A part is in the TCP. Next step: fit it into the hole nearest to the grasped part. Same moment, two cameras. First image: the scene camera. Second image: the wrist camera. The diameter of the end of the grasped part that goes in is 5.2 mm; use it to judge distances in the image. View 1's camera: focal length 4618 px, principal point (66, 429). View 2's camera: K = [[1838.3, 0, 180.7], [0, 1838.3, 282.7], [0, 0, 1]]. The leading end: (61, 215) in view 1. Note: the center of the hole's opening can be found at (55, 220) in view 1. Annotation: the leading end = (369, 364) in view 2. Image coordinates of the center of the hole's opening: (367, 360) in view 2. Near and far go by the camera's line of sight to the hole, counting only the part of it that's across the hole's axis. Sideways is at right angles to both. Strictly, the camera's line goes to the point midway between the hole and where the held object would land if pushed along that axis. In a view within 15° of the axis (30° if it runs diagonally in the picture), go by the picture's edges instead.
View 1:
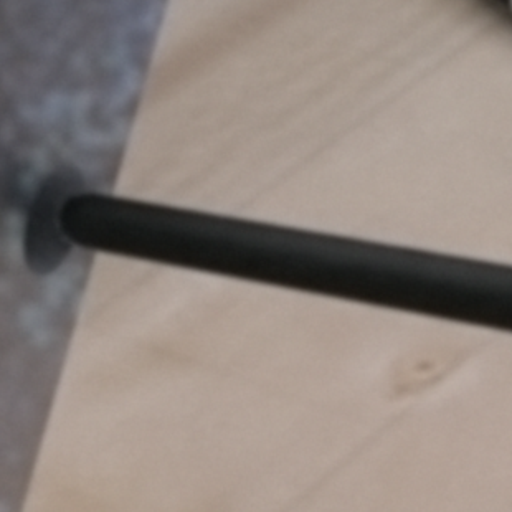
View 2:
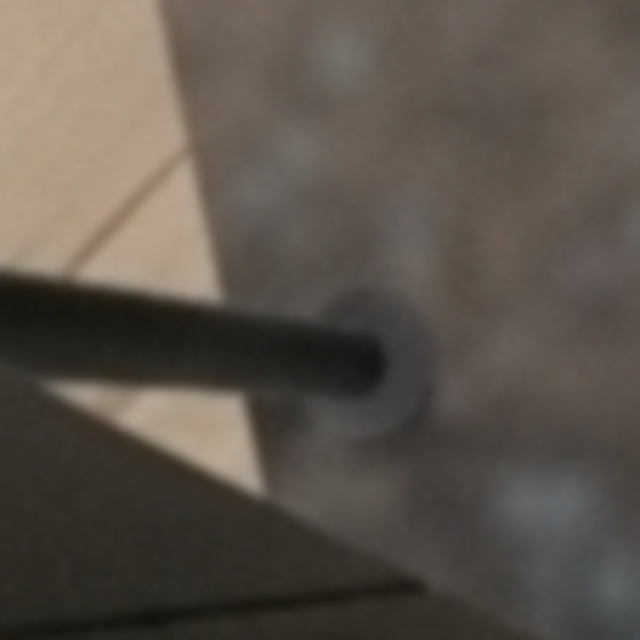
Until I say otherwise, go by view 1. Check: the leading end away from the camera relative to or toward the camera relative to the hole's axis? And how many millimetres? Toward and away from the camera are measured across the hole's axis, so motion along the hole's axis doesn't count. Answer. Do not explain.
0.3 mm toward
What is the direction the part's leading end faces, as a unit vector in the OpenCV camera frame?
[-0.93, -0.18, 0.33]
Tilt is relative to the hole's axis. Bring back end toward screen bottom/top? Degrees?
Toward screen bottom, 7°
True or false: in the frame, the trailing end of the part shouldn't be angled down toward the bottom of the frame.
False
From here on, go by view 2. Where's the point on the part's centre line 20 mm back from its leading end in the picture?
(200, 347)
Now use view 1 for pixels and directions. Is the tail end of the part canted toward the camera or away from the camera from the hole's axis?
away
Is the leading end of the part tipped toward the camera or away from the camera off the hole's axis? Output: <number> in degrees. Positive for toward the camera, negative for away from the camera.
7
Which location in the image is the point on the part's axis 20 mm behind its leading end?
(281, 255)
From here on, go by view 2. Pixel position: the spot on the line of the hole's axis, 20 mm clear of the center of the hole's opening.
(227, 289)
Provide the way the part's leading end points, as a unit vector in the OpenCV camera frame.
[0.56, 0.09, 0.82]
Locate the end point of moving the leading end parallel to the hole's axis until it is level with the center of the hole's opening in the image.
(373, 366)
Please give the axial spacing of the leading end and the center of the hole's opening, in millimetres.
0.6
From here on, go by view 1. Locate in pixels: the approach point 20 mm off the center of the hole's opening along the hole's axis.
(257, 286)
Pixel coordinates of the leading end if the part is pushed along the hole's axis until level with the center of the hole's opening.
(55, 213)
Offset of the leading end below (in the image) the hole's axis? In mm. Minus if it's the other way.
-0.5
